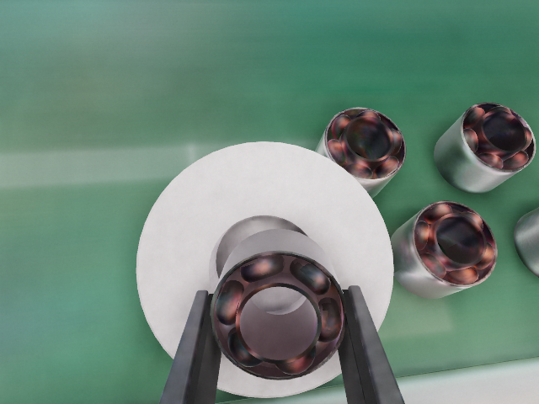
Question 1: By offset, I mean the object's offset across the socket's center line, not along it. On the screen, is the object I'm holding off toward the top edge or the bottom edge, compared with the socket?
bottom
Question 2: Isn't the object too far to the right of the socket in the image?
Yes
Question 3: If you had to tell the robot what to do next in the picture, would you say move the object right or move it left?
I'd say move it left.
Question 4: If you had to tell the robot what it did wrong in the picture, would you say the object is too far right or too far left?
I'd say it's too far right.
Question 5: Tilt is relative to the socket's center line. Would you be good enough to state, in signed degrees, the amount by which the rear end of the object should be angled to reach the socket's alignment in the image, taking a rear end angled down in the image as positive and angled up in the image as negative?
-8°
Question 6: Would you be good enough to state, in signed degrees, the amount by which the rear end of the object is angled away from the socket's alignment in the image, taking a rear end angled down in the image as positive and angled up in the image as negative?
+8°
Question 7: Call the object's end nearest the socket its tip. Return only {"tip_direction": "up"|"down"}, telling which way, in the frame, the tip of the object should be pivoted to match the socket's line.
{"tip_direction": "down"}
